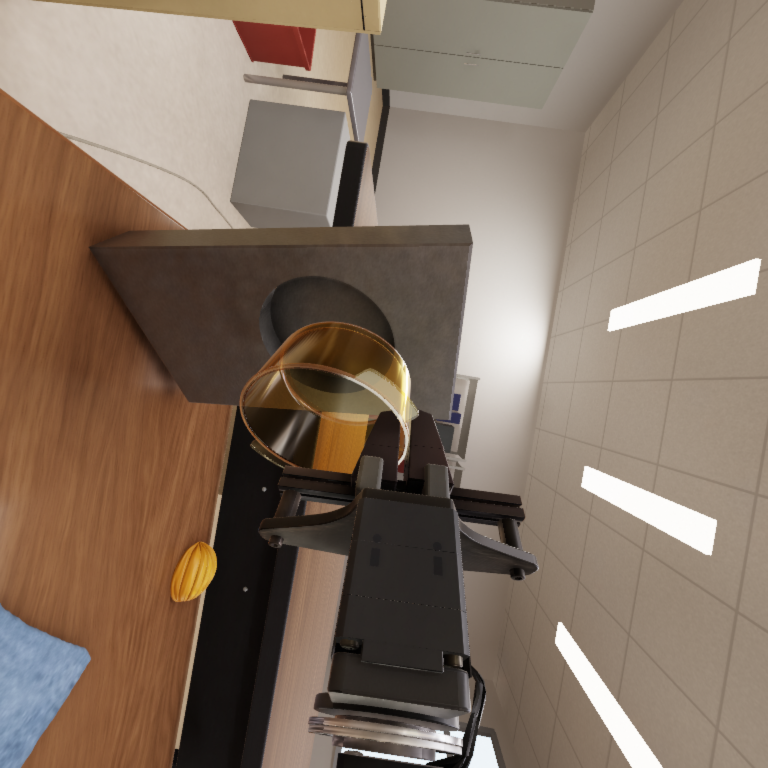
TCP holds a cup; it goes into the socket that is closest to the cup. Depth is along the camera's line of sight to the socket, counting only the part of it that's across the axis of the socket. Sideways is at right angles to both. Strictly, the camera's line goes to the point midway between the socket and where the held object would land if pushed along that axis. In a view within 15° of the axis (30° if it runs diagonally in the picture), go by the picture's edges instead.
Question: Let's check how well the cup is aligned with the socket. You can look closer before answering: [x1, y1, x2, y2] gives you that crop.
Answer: [280, 200, 630, 550]
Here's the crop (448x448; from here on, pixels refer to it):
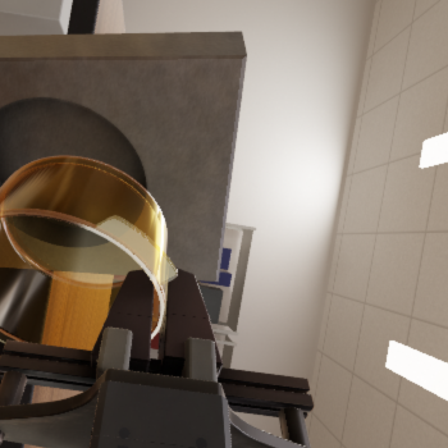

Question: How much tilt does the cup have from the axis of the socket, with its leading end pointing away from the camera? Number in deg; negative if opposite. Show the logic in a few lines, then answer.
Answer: If it were straight, the cup would be seen about 43° from end-on
It's seen about 45° from end-on
Its rear end leans 45 - 43 = 2° away from the camera, so its leading end points toward the camera
So: -2

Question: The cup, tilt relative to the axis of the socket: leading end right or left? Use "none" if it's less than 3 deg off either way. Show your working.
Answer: Leading end at [82, 229]
30 mm back along its center line: [63, 277]
If it were straight, that would be at [65, 277]
The difference has a component of 1.4 px left
At about 2.5 px/mm, that's 1.4 / 2.5 = 0.6 mm
Its rear end leans asin(0.6 / 30) = 1° that way, so its leading end points right
So: none

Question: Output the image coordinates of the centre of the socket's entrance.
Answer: [59, 183]

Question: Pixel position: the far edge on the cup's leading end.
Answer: [59, 276]

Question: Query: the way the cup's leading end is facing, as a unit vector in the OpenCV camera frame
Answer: [0.17, -0.66, 0.73]

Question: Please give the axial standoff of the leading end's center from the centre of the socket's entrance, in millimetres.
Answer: 23.6

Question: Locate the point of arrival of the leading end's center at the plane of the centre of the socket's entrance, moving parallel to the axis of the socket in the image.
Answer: [93, 198]
